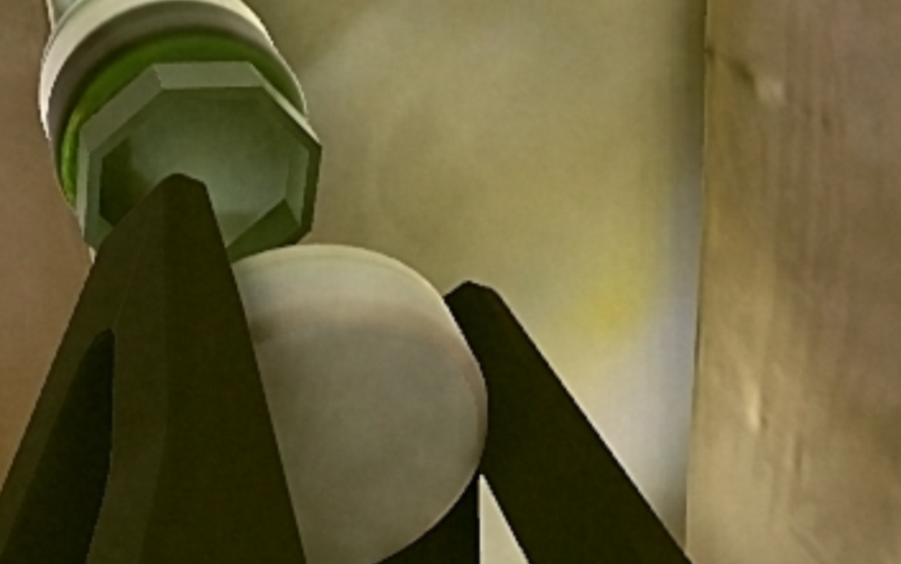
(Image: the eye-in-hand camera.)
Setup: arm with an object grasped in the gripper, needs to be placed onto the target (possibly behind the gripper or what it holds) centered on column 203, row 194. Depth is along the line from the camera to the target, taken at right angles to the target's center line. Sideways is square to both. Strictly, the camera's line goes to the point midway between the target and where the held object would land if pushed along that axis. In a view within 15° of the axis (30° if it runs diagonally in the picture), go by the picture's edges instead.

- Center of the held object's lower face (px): [291, 386]
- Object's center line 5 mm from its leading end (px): [305, 424]
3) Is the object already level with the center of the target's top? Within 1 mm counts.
No
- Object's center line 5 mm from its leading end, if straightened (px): [306, 422]
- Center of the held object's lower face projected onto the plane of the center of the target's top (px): [231, 246]
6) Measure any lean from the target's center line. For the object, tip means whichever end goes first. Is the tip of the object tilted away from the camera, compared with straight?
No
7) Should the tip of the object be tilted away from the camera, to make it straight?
Yes
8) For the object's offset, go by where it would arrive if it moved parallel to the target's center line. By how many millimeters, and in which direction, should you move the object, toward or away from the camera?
7.7 mm toward the camera
